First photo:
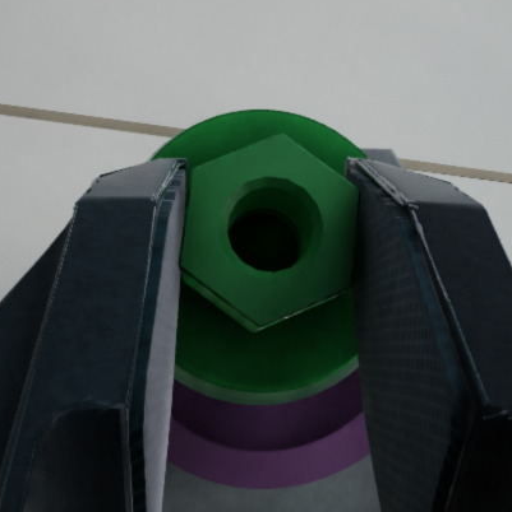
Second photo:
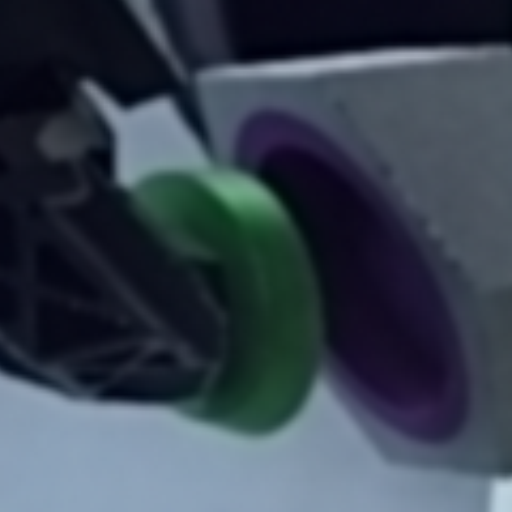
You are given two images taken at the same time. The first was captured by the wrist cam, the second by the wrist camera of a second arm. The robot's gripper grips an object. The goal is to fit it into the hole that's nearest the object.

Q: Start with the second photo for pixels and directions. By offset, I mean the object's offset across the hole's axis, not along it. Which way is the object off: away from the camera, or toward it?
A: away
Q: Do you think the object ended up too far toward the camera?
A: No
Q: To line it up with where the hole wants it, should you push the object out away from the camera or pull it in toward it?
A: Pull in
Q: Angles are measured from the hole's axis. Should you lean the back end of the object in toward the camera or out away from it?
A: away
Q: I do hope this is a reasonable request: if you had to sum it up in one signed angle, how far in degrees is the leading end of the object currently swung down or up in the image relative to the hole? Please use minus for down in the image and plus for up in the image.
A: -19°
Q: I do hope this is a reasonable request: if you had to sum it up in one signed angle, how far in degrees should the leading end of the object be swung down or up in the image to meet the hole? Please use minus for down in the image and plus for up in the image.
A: +19°
